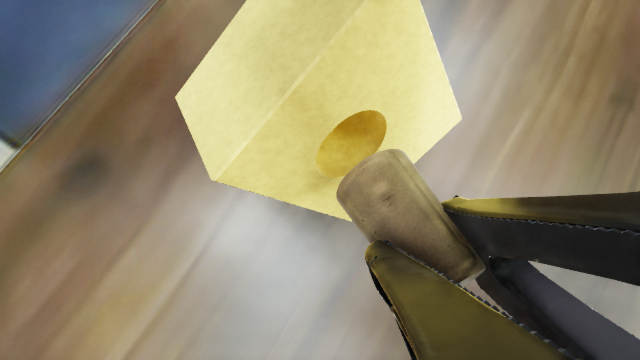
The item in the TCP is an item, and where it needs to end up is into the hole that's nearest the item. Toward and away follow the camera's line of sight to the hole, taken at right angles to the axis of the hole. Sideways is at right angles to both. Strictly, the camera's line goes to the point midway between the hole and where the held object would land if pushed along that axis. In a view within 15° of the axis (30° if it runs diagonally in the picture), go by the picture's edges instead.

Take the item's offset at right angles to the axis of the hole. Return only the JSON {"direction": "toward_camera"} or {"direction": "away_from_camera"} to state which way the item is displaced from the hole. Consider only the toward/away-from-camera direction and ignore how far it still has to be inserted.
{"direction": "toward_camera"}
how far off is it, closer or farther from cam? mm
closer, 1.6 mm
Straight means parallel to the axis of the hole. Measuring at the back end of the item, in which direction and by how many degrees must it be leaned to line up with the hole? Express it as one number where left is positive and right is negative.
-3.7°
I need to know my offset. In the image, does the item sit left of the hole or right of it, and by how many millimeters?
Left of it, 1.9 mm
